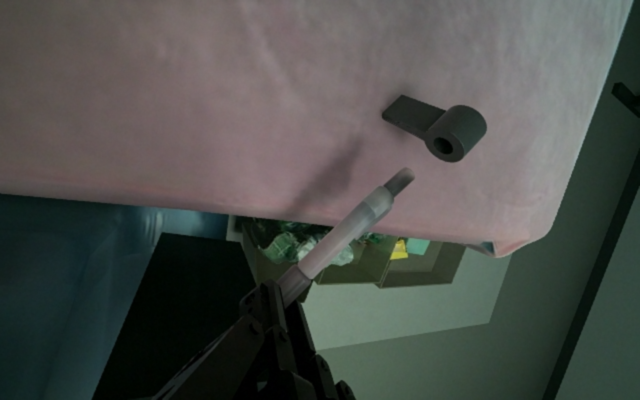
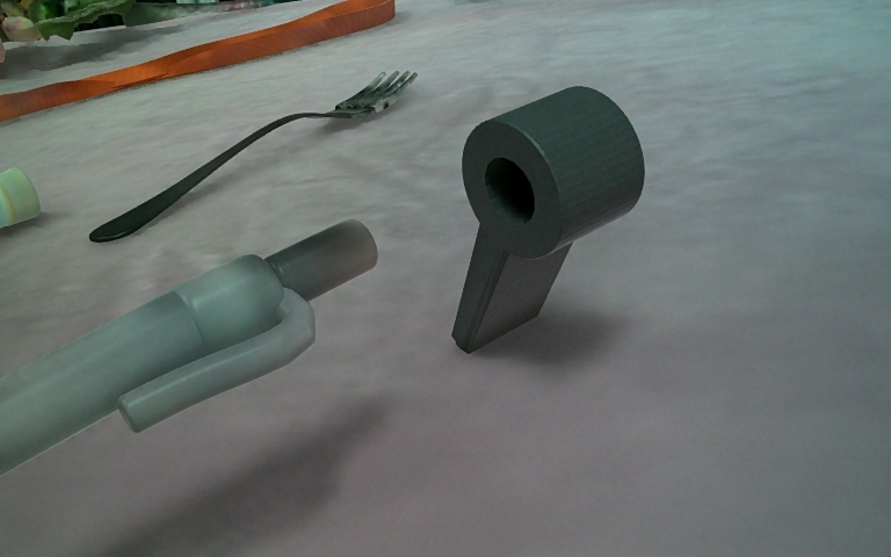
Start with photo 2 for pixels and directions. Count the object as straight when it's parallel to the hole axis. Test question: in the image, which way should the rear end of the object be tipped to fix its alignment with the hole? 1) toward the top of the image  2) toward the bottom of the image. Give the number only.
1
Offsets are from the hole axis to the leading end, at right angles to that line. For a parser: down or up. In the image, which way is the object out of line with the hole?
up
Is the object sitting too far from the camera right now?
Yes
